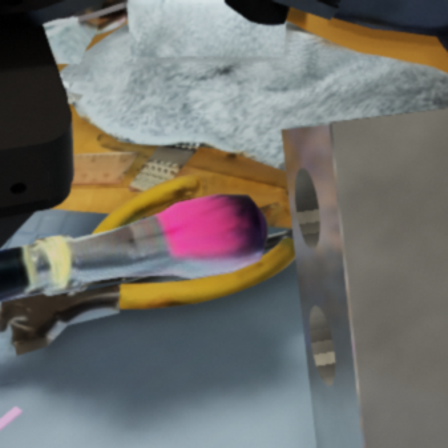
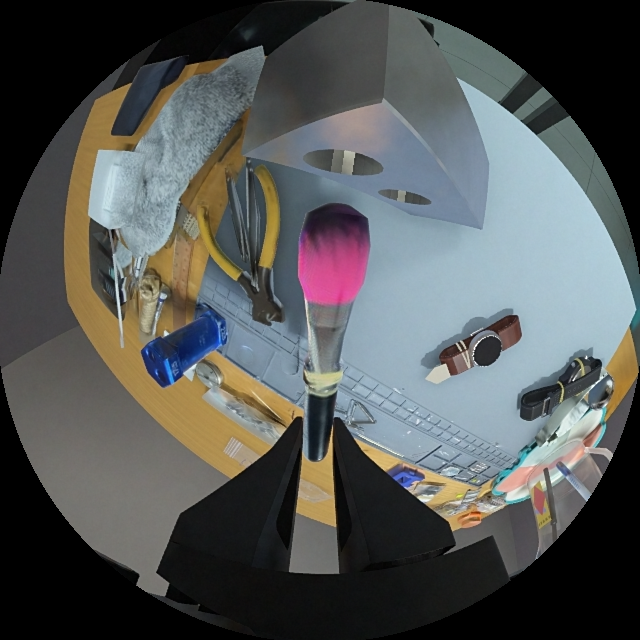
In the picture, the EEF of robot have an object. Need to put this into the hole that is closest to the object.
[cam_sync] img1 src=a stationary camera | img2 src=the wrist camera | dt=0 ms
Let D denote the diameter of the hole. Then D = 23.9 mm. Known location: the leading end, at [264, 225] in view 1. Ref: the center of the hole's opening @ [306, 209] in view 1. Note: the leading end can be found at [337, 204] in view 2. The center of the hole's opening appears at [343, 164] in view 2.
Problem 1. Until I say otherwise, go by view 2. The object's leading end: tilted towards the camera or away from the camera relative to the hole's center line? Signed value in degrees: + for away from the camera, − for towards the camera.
1

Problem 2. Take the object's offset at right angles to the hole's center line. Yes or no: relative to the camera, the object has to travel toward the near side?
Yes

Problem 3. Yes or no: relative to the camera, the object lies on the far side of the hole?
Yes

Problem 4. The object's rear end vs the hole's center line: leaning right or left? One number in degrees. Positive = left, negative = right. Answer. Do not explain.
-4
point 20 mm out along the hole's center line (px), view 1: [240, 218]
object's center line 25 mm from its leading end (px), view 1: [181, 241]
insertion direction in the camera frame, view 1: [0.97, -0.14, 0.20]
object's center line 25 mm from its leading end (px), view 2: [331, 279]
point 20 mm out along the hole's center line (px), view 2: [334, 226]
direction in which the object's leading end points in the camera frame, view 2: [0.07, -0.92, -0.37]
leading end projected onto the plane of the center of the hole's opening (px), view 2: [343, 168]
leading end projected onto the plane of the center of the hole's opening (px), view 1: [305, 219]

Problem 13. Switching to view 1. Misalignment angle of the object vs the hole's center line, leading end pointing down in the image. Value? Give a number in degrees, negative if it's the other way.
-2

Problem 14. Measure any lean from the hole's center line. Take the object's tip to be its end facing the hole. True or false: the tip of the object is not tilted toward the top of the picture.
False
